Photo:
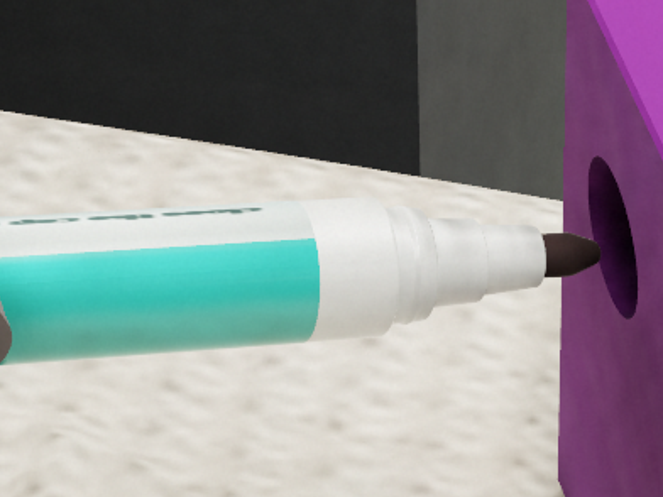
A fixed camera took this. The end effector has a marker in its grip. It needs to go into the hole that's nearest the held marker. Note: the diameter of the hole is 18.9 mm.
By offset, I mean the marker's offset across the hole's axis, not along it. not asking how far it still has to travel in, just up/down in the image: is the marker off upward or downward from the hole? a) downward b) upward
a

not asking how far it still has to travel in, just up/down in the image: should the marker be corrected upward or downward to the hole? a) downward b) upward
b

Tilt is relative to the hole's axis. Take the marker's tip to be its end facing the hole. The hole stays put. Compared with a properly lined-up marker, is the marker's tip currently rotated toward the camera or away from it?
The tip is rotated 8° away from the camera.

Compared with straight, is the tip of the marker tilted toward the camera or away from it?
The tip is tilted 8° away from the camera.

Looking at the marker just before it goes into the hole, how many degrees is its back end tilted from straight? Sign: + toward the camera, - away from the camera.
+8°

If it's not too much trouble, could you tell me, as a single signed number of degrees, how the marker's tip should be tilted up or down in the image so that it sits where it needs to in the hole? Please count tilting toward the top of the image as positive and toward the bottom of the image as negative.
+7°

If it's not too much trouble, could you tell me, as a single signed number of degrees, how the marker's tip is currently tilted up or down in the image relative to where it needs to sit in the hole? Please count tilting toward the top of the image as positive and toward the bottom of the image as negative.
-7°

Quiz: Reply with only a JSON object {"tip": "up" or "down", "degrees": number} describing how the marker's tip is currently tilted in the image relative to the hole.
{"tip": "down", "degrees": 7}
